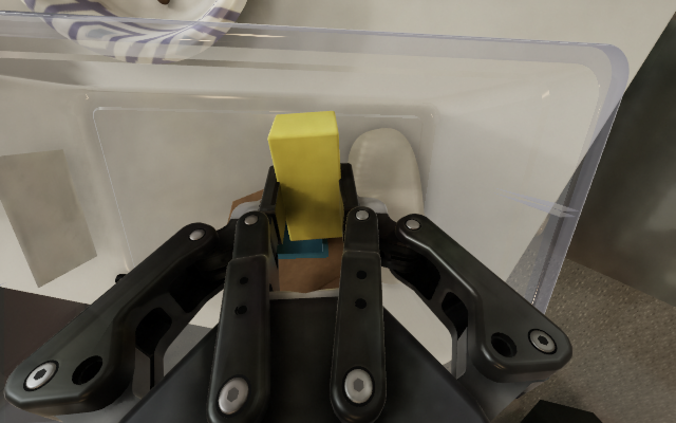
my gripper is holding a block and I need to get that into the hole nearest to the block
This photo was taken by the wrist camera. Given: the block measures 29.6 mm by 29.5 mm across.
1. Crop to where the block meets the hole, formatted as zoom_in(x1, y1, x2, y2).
zoom_in(200, 40, 440, 280)
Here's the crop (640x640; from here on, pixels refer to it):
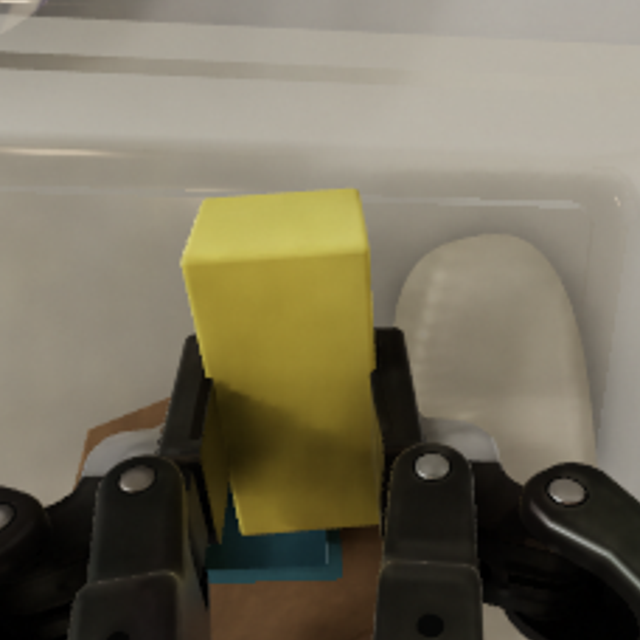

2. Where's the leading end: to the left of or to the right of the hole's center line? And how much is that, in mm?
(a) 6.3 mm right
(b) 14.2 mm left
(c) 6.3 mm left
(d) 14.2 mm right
d

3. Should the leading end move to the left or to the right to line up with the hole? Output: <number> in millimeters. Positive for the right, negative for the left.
-14.2

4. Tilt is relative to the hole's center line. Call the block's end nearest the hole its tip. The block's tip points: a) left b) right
b

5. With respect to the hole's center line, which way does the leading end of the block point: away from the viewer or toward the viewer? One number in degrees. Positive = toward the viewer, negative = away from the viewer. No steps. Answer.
13

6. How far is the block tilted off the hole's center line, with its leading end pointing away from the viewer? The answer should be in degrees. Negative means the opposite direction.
-13

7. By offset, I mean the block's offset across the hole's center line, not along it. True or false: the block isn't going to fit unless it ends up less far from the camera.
False

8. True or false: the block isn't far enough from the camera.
True

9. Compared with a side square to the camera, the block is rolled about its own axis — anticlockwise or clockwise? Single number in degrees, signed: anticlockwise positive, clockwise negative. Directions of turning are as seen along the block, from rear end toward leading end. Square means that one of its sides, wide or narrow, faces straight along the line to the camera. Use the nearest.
-4

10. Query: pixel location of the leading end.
[312, 486]

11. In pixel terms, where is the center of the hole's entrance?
[250, 502]

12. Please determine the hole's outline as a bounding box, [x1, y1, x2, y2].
[165, 443, 327, 571]

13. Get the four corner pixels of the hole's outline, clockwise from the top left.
[181, 446], [324, 443], [327, 566], [165, 571]

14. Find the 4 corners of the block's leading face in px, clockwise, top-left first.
[250, 451], [372, 441], [383, 526], [241, 538]

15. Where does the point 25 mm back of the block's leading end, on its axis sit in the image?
[300, 392]

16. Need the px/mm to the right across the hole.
4.4

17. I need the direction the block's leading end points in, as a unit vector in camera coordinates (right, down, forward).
[0.05, 0.78, 0.62]

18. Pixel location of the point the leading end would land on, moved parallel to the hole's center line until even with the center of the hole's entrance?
[312, 505]

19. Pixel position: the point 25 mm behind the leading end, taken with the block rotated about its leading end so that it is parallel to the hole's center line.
[309, 410]

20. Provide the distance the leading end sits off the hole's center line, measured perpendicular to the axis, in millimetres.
14.5
